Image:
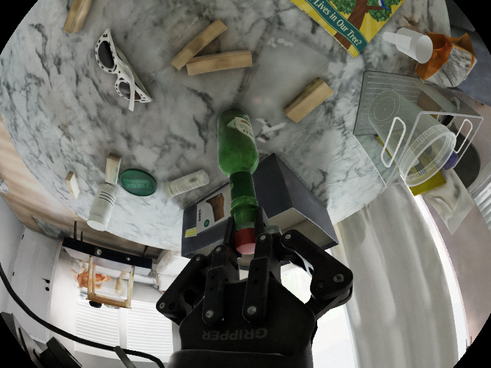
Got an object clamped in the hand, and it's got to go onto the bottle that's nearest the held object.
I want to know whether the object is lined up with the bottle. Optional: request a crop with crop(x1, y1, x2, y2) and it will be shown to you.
crop(200, 180, 300, 280)
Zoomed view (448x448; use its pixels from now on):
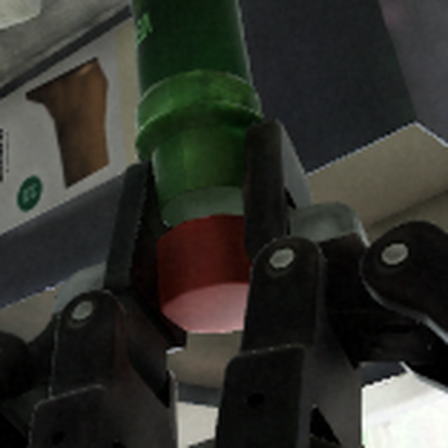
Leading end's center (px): [216, 243]
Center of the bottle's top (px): [210, 210]
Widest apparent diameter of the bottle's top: 103 px
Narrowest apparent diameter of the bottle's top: 44 px
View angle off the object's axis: 62 degrees
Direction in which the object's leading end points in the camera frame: [-0.09, -0.72, 0.69]
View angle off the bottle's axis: 64 degrees
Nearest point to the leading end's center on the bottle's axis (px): [214, 241]
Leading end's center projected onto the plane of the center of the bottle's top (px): [212, 211]
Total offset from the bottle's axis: 0.8 mm
